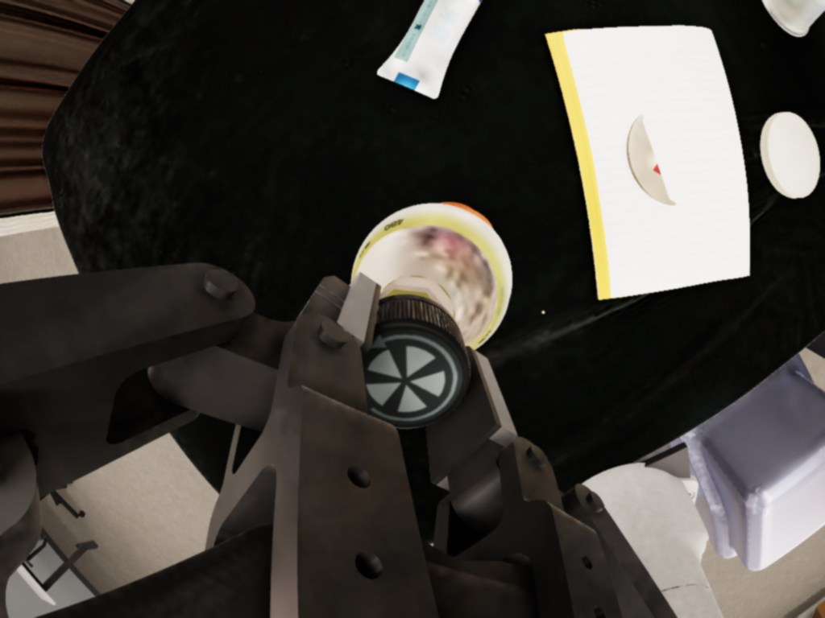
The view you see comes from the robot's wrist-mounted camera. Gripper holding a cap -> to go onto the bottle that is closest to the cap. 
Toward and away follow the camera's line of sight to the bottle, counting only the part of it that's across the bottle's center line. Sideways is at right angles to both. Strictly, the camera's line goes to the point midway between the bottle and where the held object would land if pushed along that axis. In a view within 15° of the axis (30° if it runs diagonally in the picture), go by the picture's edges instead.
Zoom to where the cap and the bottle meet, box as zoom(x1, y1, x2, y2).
zoom(310, 260, 480, 430)
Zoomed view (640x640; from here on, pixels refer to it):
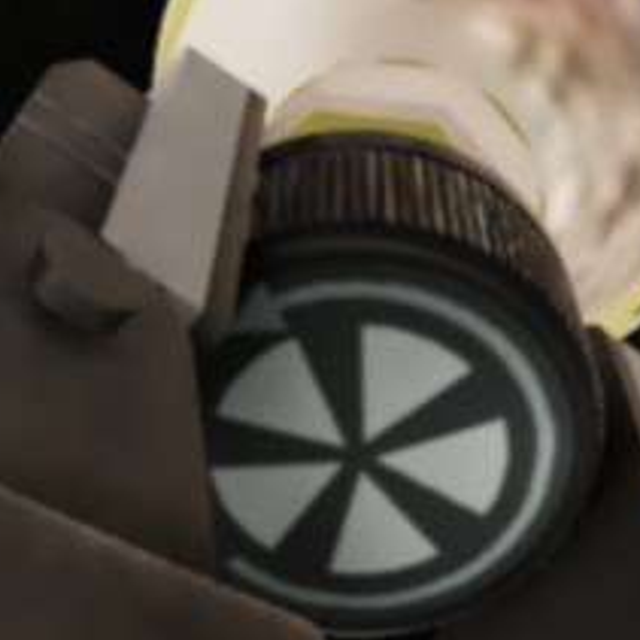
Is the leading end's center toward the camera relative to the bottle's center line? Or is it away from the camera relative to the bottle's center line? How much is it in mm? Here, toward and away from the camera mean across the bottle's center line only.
Away, 4.1 mm
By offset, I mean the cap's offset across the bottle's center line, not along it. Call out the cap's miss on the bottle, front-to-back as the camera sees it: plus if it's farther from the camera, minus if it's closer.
+4.1 mm
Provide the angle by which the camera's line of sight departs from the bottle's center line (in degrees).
21°
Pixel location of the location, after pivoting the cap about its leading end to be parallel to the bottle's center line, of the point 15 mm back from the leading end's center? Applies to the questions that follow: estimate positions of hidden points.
[315, 419]
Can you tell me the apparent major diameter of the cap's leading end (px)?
434 px
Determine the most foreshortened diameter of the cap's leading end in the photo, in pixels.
381 px
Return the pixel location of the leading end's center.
[357, 333]
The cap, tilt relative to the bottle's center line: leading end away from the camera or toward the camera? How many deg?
Toward, 2°
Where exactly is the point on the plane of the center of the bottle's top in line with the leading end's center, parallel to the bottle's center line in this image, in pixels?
[366, 314]
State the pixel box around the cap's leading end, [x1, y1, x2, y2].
[139, 128, 573, 511]
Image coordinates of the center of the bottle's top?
[365, 256]
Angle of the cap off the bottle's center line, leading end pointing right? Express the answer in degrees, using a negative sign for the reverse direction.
-12
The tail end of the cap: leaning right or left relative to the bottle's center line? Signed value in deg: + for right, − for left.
12
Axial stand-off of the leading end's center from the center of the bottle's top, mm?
4.0 mm
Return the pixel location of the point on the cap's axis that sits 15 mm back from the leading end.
[358, 445]
